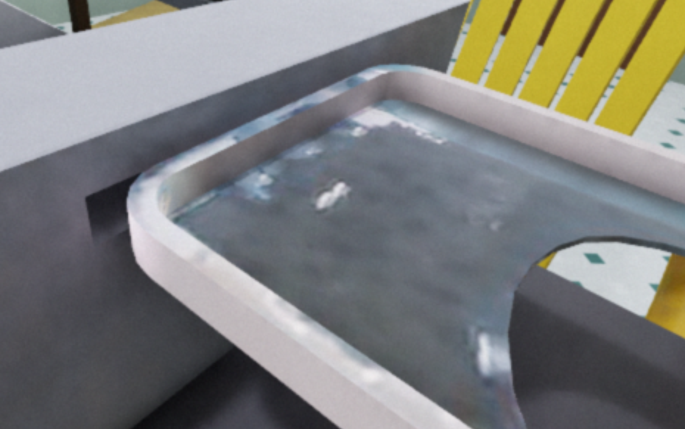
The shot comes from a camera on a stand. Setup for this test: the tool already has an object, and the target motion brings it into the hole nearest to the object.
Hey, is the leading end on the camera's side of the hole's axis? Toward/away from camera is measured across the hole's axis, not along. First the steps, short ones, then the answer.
Leading end at [279, 127], hole at [271, 136]
Gap along the axis ≈ 1.7 mm
Pushed straight in, it lands at [272, 124]
Its miss has a component of 4.1 px towards the camera
Scale that way ≈ 2.91 px/mm
Offset = 4.1 / 2.91 = 1.4 mm
So: yes
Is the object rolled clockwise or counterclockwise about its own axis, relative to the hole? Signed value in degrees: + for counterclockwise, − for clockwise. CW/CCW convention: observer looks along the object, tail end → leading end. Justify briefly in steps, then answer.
Across its leading end, its midline runs from [277, 147] to [281, 107]
Matched to the hole, that would run from [277, 147] to [282, 107]
So it's rolled about 1° counterclockwise
So: 1
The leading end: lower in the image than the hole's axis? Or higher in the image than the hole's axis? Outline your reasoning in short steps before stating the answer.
Leading end at [279, 127], hole at [271, 136]
Gap along the axis ≈ 1.7 mm
Pushed straight in, it lands at [272, 124]
Its miss has a component of 10.9 px up in the image
Scale that way ≈ 5.46 px/mm
Offset = 10.9 / 5.46 = 2.0 mm
So: higher
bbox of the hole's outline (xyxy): [84, 64, 387, 246]
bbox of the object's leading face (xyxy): [127, 62, 381, 222]
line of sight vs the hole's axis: 57°
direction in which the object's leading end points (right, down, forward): [-0.73, -0.49, 0.48]
